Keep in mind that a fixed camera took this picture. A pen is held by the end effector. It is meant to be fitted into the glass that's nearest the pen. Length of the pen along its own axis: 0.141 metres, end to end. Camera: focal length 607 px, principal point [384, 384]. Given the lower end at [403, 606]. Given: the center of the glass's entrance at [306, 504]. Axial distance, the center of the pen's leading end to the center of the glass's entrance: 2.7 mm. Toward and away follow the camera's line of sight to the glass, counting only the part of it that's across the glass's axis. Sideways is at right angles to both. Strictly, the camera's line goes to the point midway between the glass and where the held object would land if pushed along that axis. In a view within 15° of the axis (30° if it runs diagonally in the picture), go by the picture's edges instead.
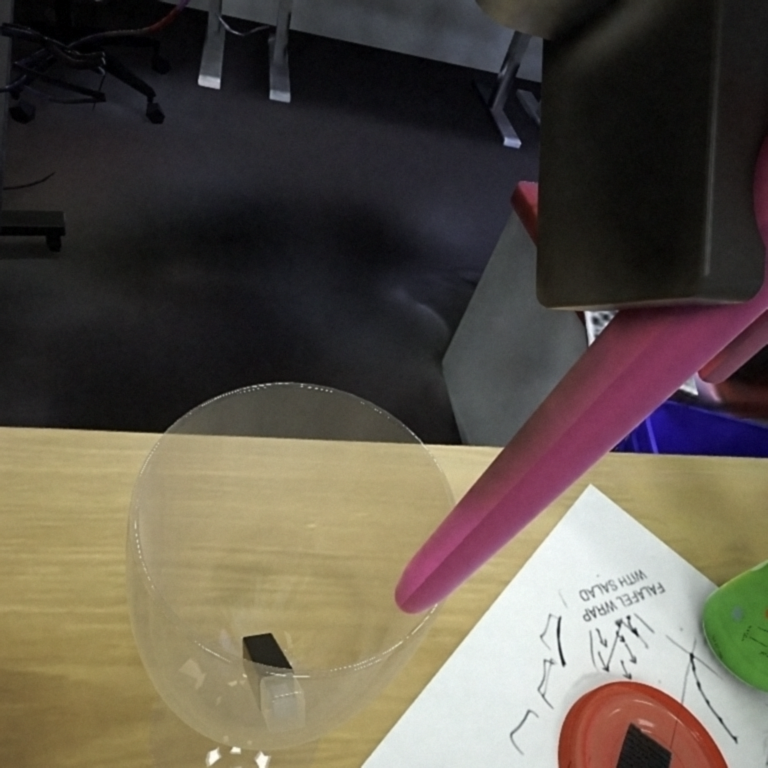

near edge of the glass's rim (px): [222, 649]
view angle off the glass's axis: 32 degrees
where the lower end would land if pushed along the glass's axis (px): [399, 611]
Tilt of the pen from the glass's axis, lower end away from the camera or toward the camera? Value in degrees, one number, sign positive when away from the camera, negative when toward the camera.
4
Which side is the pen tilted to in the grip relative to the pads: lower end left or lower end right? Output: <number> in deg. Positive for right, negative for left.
0
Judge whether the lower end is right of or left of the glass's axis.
right
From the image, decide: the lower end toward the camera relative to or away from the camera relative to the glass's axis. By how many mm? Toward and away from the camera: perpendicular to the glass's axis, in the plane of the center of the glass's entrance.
toward, 13.6 mm
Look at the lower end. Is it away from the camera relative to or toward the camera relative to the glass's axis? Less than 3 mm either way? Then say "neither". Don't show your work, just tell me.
toward
